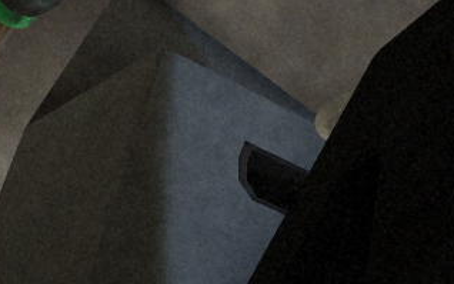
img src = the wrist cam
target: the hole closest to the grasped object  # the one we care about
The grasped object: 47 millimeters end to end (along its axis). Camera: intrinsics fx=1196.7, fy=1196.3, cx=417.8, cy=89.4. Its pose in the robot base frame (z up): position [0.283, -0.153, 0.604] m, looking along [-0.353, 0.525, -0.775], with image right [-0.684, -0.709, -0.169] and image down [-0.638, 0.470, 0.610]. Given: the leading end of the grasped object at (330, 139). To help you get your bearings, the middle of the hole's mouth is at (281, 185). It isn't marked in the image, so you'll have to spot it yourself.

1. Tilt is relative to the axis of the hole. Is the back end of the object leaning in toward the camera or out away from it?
toward

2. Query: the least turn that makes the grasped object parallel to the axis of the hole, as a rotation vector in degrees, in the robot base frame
[1, -2, -6]

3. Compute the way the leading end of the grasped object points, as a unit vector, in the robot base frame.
[-0.11, 0.93, -0.34]

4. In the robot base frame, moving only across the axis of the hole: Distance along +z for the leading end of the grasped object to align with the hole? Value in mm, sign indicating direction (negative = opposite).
1.5

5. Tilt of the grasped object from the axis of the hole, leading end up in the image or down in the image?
Down
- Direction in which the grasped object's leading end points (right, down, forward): [-0.53, 0.30, 0.79]

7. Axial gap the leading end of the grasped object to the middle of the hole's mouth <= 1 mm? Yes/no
No
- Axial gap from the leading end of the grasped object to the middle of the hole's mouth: 10.6 mm
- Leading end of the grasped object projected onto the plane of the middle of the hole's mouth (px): (273, 160)
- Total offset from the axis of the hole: 2.7 mm
